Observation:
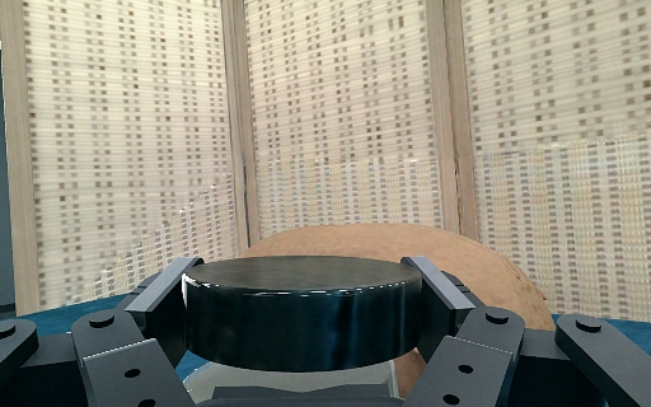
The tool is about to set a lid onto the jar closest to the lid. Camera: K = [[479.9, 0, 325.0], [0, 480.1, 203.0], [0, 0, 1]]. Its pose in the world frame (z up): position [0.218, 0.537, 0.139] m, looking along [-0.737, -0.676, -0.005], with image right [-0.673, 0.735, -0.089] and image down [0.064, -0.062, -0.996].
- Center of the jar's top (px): (288, 369)
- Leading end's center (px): (302, 330)
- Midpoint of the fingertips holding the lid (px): (303, 283)
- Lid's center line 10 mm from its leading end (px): (303, 295)
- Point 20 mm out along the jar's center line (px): (282, 296)
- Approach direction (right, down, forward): [0.09, 1.00, 0.01]
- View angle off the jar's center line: 71°
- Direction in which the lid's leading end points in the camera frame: [0.00, 1.00, 0.01]
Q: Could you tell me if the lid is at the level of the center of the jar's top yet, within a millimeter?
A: No
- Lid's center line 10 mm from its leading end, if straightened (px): (299, 295)
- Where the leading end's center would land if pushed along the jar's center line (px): (305, 363)
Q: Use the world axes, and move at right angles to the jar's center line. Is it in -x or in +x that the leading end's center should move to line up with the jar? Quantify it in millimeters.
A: +x, 5.3 mm
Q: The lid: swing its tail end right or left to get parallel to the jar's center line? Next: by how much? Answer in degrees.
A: Left, 5°
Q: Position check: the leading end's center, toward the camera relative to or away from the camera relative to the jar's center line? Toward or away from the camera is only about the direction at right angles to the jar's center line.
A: Away
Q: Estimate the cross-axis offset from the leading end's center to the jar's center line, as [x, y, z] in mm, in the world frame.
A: [5.3, -1.3, 0.0]
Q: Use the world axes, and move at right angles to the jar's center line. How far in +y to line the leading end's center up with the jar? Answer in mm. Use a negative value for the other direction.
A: -1.3
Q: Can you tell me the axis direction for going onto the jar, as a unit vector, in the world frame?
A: [0.00, 0.00, -1.00]
